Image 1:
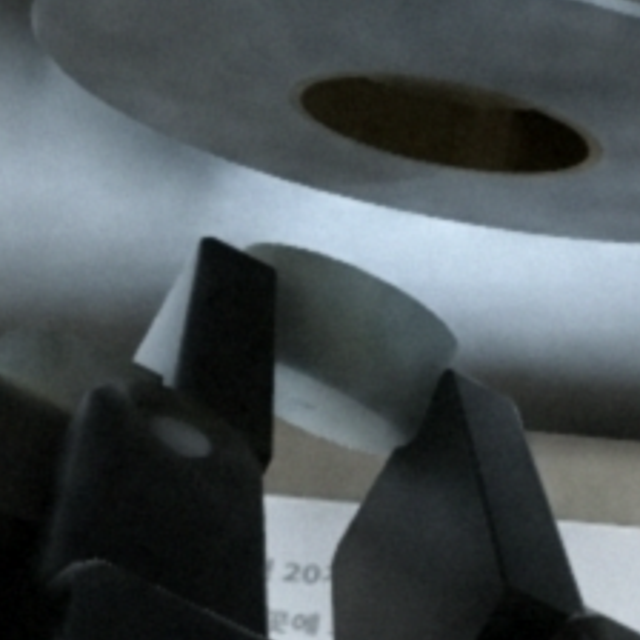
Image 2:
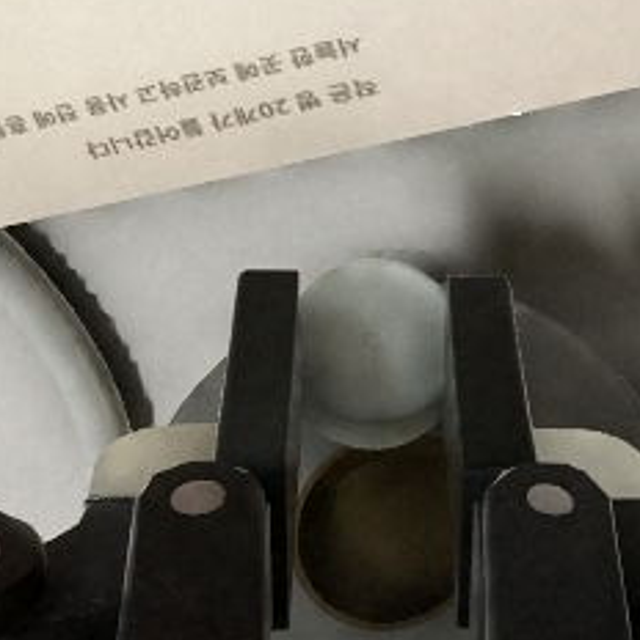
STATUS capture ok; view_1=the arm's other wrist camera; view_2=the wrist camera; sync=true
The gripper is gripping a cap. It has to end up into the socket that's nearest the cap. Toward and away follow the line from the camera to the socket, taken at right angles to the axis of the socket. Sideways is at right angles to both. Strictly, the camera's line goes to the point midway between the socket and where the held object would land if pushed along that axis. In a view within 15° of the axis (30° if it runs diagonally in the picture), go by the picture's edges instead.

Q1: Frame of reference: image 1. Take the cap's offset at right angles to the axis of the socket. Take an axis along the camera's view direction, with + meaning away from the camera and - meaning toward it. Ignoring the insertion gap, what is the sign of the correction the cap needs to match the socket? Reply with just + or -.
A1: -
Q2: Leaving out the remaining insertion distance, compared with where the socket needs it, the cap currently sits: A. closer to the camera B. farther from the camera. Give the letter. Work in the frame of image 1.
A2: B
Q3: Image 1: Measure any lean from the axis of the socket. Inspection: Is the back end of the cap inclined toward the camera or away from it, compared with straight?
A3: The back end is inclined 9° toward the camera.
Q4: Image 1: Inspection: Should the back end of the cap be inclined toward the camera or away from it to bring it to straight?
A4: The back end should be inclined 9° away from the camera.
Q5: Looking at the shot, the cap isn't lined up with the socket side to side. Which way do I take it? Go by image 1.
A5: Right
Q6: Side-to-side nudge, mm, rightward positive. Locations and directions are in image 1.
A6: 5.2 mm
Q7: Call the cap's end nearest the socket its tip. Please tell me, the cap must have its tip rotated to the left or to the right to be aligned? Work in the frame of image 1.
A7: To the left.
